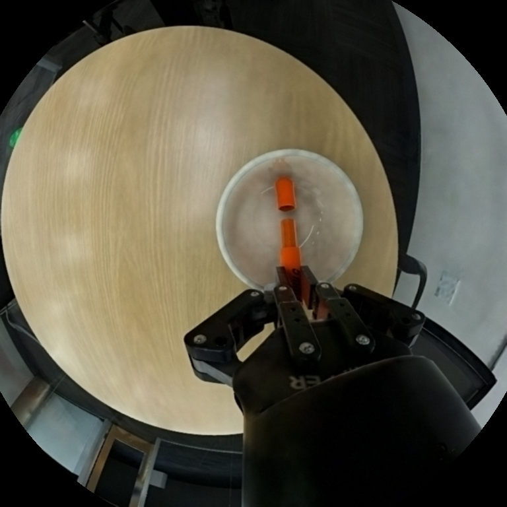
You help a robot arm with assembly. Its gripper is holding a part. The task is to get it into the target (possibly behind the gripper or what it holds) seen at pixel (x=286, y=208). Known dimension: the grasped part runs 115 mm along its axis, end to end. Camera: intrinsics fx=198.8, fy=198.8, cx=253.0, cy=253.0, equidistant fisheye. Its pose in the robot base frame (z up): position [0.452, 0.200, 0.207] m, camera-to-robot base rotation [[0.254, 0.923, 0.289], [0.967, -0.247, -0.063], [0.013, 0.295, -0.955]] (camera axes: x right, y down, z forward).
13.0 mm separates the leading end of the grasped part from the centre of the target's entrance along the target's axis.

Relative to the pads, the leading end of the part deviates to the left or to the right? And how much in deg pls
0°

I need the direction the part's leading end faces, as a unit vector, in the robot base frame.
[-0.83, 0.20, -0.51]

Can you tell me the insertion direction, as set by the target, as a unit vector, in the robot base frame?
[-0.88, 0.19, -0.45]

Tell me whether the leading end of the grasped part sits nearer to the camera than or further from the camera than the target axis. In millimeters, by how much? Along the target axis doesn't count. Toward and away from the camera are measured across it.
Unclear from this view: probably between 9.0 mm nearer and 2.0 mm further. I'd look again from closer, or from another side.
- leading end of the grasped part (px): (287, 221)
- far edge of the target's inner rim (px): (287, 211)
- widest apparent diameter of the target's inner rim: 16 px
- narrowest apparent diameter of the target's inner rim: 6 px
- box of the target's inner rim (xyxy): [279, 205, 294, 211]
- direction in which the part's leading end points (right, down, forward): [-0.02, -0.97, 0.24]
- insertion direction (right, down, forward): [-0.05, -0.99, 0.16]
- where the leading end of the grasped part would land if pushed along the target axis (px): (286, 208)
